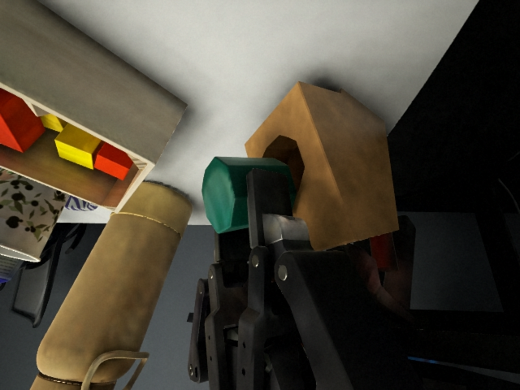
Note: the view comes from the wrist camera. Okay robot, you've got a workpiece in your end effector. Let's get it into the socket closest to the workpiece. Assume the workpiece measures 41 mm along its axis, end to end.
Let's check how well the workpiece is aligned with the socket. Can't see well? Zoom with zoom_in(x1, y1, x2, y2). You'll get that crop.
zoom_in(160, 80, 340, 260)
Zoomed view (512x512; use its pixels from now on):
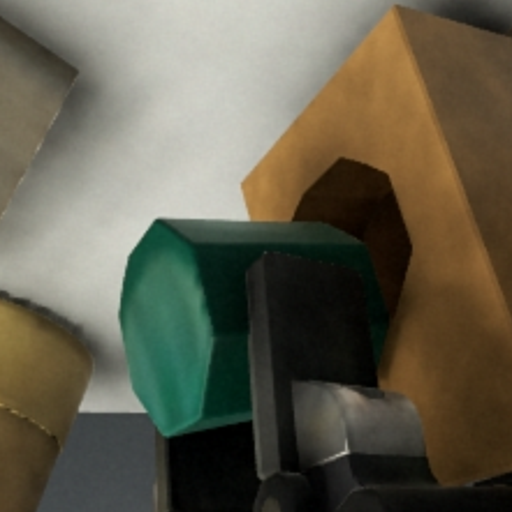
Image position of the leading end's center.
[327, 316]
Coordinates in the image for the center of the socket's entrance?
[341, 253]
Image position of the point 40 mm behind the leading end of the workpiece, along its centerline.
[160, 328]
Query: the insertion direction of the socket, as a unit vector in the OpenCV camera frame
[0.83, -0.05, 0.56]
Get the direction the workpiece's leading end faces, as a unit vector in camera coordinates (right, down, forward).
[0.82, -0.06, 0.57]
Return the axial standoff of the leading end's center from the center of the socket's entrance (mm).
3.3 mm
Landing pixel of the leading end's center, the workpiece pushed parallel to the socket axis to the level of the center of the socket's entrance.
[339, 316]
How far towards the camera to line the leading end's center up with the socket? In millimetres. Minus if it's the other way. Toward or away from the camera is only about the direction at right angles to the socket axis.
1.1
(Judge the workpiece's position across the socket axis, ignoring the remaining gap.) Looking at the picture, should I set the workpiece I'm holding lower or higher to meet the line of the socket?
higher
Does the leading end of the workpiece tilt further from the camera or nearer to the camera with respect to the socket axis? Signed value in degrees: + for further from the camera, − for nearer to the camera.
0
